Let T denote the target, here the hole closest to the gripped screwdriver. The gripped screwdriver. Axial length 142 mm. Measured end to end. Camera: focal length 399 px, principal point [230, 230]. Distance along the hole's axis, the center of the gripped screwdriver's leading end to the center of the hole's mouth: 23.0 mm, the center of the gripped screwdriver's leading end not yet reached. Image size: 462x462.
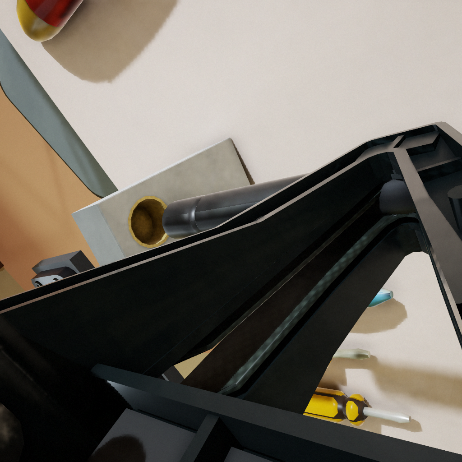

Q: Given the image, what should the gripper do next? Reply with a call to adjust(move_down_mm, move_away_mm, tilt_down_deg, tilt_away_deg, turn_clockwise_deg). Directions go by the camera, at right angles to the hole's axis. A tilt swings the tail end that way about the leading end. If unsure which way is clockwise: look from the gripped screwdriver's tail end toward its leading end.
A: adjust(-1.4, 8.6, -4, 1, 0)
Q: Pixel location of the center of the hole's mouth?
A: [151, 221]
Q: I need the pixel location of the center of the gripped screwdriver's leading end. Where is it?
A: [175, 220]
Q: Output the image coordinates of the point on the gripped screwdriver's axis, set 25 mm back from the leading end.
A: [243, 210]
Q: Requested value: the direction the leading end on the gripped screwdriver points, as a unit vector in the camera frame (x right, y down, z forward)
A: [-0.72, 0.08, 0.69]
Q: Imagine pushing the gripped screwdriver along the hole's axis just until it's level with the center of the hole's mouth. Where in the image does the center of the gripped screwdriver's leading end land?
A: [130, 231]
